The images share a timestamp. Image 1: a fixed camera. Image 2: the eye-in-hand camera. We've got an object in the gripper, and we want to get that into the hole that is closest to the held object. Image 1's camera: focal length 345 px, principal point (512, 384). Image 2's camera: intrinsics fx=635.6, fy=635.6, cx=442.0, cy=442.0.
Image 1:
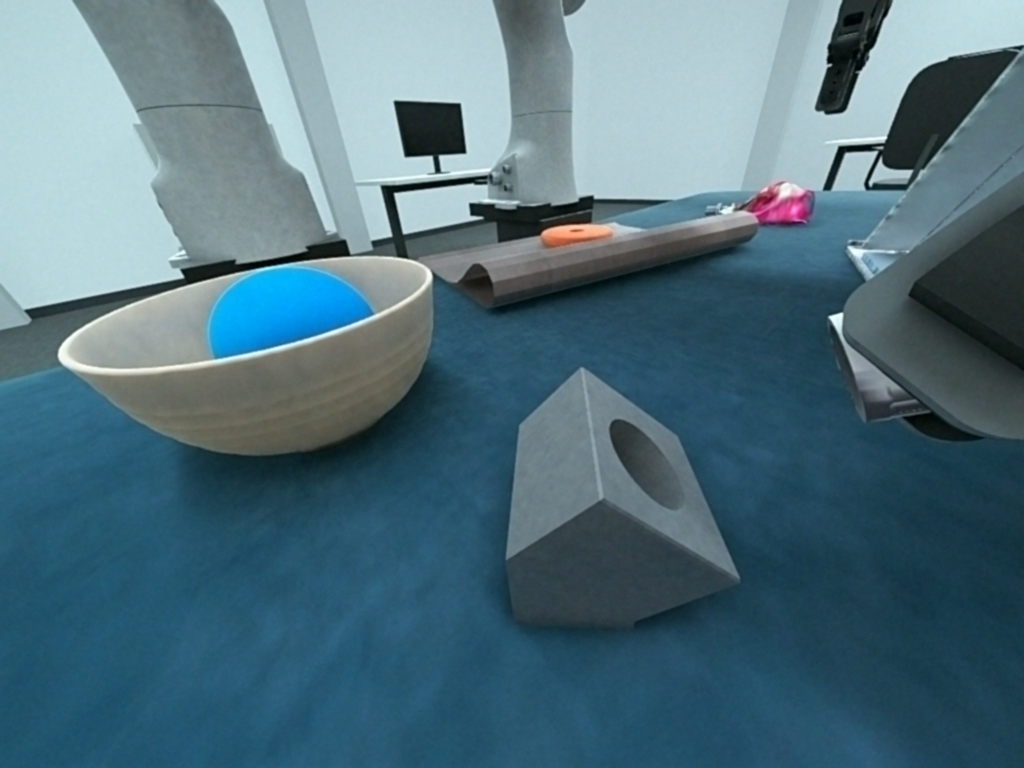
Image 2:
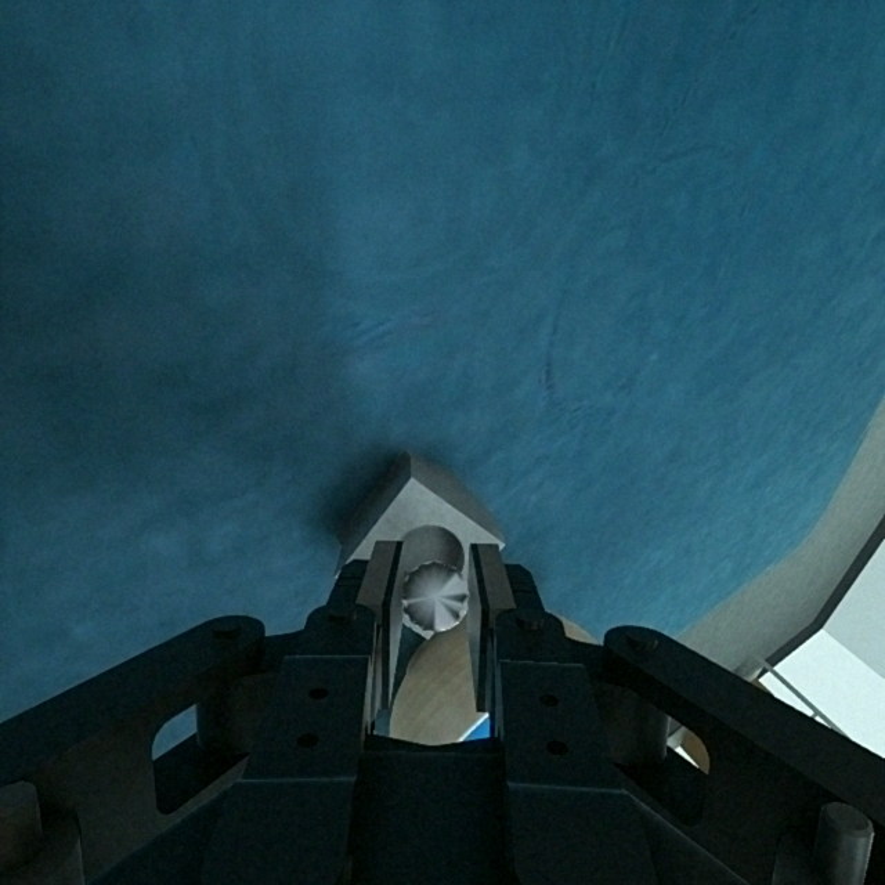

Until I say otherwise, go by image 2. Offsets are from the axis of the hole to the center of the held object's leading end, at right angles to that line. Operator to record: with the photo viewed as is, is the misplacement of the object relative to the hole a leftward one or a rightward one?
Rightward

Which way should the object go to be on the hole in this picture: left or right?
left

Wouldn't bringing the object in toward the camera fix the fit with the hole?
No

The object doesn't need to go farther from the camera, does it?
Yes, it does.

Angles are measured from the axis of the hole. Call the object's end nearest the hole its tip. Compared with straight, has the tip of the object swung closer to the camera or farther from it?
farther
